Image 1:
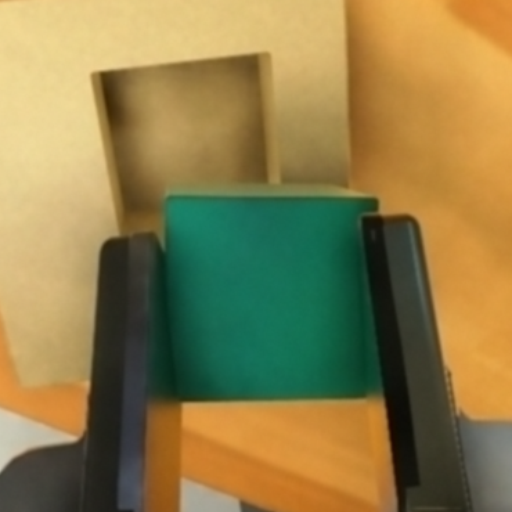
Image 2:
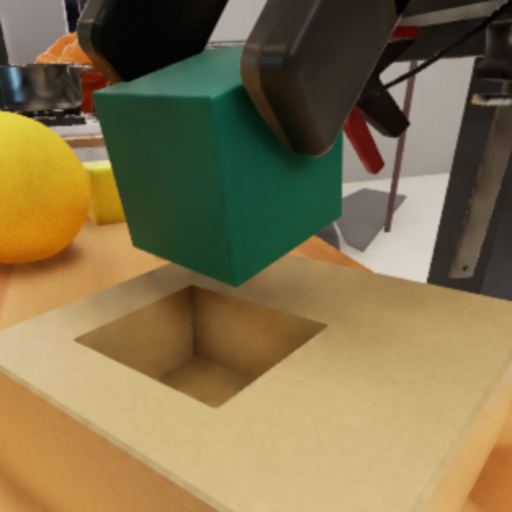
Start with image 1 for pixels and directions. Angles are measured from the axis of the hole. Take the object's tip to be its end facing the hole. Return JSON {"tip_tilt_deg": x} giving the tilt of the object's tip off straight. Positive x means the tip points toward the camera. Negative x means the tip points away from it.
{"tip_tilt_deg": -13}
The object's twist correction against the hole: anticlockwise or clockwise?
The twist correction is anticlockwise.
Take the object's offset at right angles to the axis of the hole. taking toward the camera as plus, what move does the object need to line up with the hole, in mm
+19.8 mm
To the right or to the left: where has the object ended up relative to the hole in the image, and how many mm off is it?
To the right, 4.3 mm
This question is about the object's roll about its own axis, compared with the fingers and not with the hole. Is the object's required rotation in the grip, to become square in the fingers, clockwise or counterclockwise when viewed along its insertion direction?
Counterclockwise
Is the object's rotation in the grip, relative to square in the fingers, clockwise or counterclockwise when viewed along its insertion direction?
Clockwise
